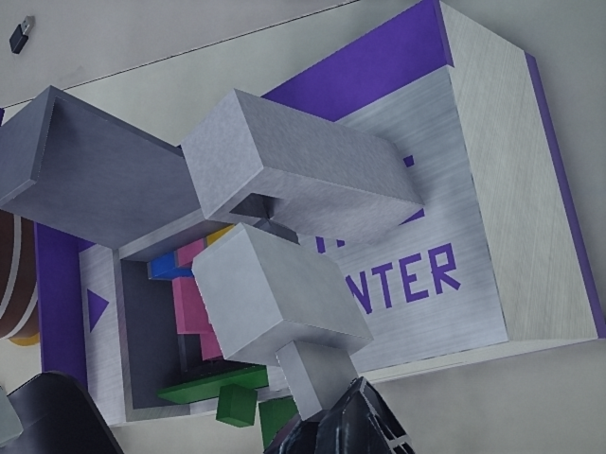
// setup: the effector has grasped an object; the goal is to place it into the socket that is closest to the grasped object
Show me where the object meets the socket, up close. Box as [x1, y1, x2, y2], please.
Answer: [120, 140, 430, 450]
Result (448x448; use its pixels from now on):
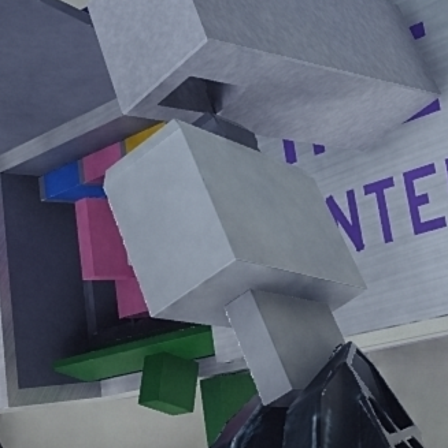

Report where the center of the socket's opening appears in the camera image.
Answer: [203, 96]

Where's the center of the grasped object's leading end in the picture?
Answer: [214, 124]

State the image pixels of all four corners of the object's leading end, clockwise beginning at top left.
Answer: [183, 126], [208, 107], [244, 122], [220, 140]

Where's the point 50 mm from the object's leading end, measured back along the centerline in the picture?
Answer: [315, 352]

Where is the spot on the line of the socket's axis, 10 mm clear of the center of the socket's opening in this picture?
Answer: [219, 140]

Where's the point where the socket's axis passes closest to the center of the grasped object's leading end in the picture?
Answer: [209, 112]

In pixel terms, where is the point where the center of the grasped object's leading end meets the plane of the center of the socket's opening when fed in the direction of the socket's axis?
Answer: [208, 108]

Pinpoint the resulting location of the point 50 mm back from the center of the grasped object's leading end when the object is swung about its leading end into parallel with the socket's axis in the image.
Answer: [302, 363]

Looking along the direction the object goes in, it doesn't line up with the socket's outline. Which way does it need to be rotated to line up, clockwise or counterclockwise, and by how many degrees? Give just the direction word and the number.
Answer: counterclockwise 11

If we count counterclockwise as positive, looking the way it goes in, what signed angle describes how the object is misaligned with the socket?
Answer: -11°

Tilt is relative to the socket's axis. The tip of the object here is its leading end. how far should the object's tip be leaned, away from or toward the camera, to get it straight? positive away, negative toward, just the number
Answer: -3°

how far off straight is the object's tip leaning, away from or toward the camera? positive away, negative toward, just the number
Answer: +3°

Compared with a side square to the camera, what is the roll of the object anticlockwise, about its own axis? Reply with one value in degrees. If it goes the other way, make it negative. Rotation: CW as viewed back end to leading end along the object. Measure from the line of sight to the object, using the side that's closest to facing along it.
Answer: 25

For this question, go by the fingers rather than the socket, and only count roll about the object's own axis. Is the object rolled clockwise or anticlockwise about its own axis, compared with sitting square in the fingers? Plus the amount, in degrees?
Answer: 0°

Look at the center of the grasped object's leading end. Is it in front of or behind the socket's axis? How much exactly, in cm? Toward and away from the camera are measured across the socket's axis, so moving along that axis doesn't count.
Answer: behind, 0.57 cm

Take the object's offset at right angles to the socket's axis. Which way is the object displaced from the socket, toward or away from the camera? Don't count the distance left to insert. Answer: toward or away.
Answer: away
